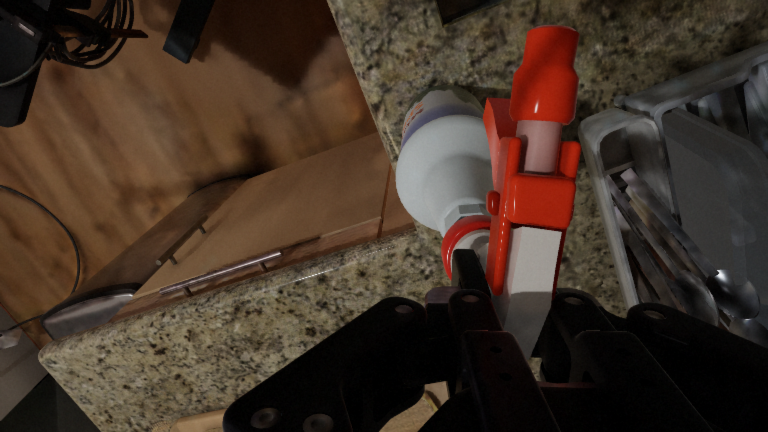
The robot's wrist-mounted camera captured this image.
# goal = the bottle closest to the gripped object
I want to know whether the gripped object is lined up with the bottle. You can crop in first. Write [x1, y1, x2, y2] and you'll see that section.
[320, 102, 650, 432]
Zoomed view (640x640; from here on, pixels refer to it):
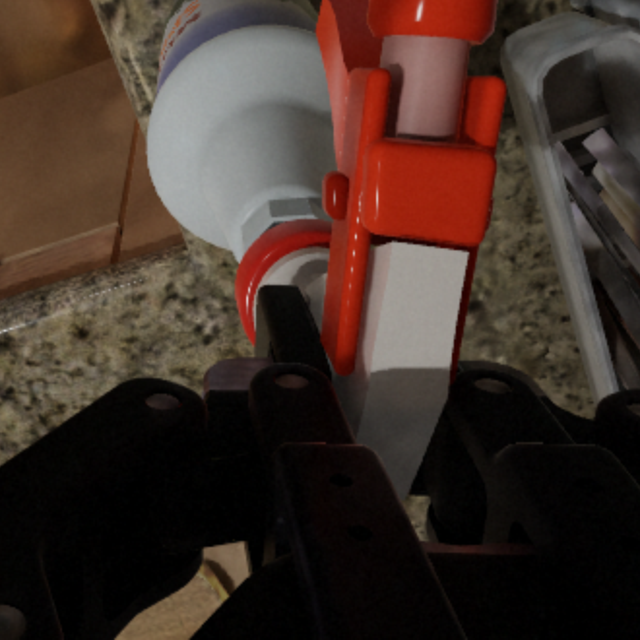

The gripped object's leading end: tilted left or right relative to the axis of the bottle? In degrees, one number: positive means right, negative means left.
-4

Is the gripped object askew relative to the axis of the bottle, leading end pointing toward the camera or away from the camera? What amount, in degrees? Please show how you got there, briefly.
Leading end at [306, 288]
50 mm back along its center line: [348, 360]
If it were straight, that would be at [341, 423]
The difference has a component of 55.1 px toward the camera
At about 4.61 px/mm, that's 55.1 / 4.61 = 12.0 mm
Its back end leans asin(12.0 / 50) = 14° that way, so its leading end points away from the camera
=> 14 degrees away

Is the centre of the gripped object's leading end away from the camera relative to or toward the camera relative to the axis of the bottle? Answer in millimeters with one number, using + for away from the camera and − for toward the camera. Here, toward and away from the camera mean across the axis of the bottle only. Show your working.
Leading end at [306, 288], bottle at [293, 259]
Gap along the axis ≈ 29.6 mm
Pushed straight on, it lands at [291, 233]
Its miss has a component of 25.9 px toward the camera
Scale that way ≈ 3.36 px/mm
Offset = 25.9 / 3.36 = 7.7 mm
=> -7.7

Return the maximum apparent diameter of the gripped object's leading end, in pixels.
144

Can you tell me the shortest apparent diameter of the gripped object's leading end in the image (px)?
136

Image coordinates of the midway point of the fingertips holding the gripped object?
[330, 333]

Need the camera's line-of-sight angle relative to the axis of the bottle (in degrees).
28

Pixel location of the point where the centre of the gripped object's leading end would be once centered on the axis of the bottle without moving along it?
[307, 317]
